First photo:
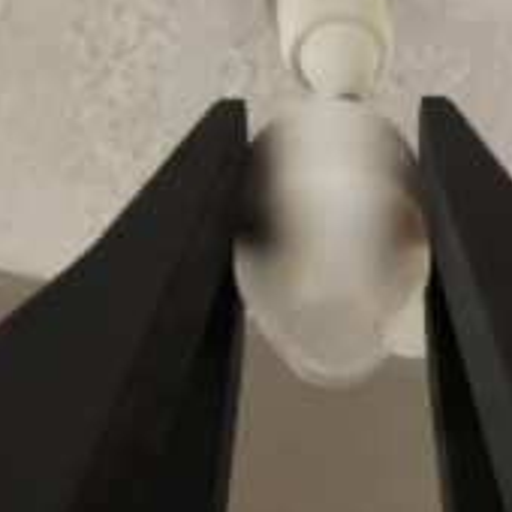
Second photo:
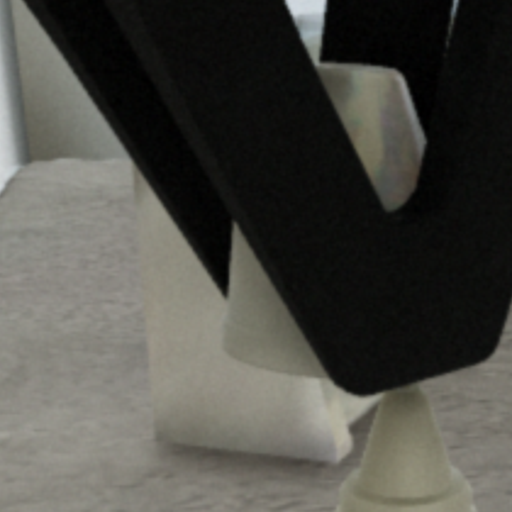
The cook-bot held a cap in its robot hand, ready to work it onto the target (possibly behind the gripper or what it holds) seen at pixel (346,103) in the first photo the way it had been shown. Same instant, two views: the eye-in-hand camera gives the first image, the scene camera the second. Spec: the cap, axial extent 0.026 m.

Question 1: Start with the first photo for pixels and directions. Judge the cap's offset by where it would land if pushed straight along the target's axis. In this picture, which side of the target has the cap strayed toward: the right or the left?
It has strayed toward the left.

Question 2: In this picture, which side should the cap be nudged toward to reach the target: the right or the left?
It should be nudged toward the right.

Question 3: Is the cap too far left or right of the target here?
left

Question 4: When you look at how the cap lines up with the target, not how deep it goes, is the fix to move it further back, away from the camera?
No

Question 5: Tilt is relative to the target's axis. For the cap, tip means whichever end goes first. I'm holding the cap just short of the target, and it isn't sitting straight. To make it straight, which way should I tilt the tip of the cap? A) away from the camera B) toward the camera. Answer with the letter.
B

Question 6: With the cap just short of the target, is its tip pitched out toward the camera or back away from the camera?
Back away from the camera

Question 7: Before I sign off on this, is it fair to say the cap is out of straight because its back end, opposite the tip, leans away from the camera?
No
